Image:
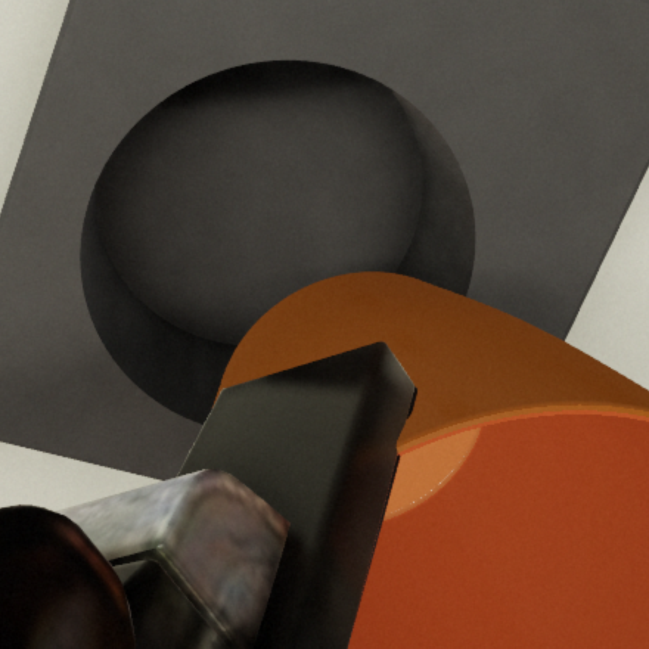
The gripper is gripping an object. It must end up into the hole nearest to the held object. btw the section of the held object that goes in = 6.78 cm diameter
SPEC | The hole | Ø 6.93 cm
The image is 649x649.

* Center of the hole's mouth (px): [285, 259]
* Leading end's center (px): [357, 403]
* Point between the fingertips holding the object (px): [497, 573]
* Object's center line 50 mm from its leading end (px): [438, 570]
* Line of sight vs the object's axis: 30°
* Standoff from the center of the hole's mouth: 3.5 mm
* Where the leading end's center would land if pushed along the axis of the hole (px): [354, 394]
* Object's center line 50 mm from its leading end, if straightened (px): [425, 581]
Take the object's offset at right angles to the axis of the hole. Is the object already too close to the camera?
No
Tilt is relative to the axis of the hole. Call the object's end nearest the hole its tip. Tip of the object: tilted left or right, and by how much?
Left by 2°
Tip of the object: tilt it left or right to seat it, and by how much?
Right by 2°
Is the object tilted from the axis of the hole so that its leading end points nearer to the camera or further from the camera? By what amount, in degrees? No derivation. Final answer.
Further, 1°
